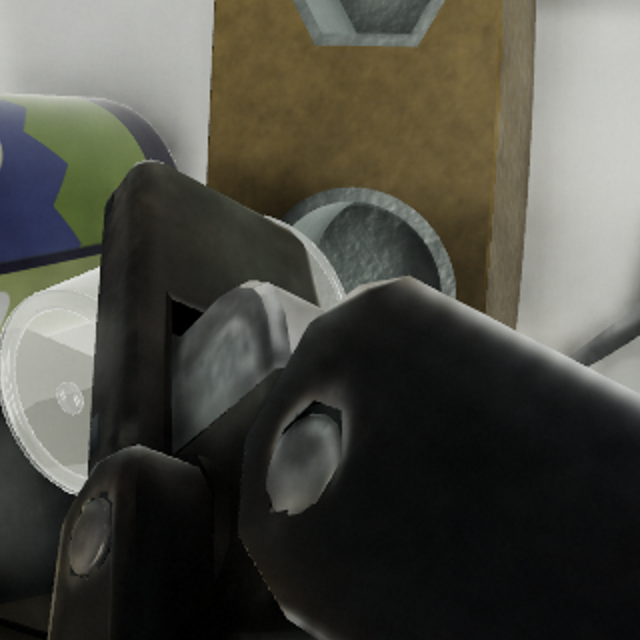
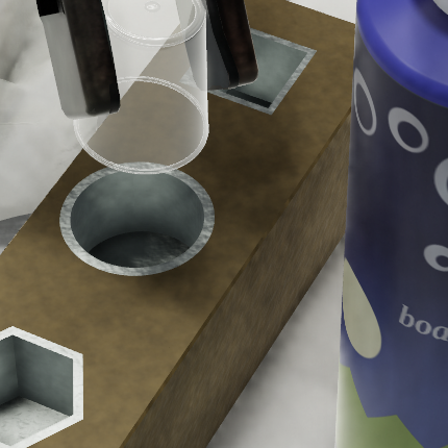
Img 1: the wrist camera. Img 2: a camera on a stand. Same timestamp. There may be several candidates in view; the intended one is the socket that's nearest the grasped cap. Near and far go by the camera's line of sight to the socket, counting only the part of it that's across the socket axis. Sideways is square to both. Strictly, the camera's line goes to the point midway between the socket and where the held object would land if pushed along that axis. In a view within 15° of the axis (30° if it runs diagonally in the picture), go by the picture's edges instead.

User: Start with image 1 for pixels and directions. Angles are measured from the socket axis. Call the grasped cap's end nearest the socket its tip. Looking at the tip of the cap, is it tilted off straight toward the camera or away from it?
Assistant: Toward
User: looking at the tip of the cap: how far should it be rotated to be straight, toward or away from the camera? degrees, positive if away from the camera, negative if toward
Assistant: +5.6°
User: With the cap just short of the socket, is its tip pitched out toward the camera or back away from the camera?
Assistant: Out toward the camera
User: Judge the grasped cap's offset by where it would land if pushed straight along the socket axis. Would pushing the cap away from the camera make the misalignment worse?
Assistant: Yes
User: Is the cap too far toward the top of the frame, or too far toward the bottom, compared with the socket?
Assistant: Too far toward the top
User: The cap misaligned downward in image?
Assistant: No
